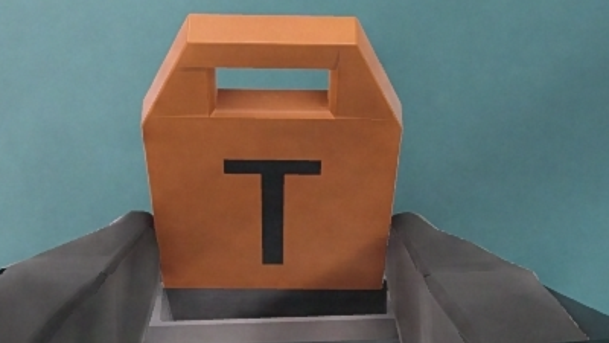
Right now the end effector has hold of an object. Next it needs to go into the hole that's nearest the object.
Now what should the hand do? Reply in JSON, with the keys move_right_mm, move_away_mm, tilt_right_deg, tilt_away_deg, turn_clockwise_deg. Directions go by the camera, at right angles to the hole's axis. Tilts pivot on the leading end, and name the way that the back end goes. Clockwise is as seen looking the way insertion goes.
{"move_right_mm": -0.2, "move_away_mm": -2.4, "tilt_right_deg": -4, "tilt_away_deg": 1, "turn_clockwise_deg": 0}
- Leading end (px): (273, 276)
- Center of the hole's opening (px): (274, 300)
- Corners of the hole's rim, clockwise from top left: (162, 286), (386, 279), (388, 314), (159, 321)
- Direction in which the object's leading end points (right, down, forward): [-0.04, 0.59, 0.81]
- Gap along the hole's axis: 2 mm
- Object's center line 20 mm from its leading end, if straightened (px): (262, 186)
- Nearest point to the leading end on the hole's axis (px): (273, 290)
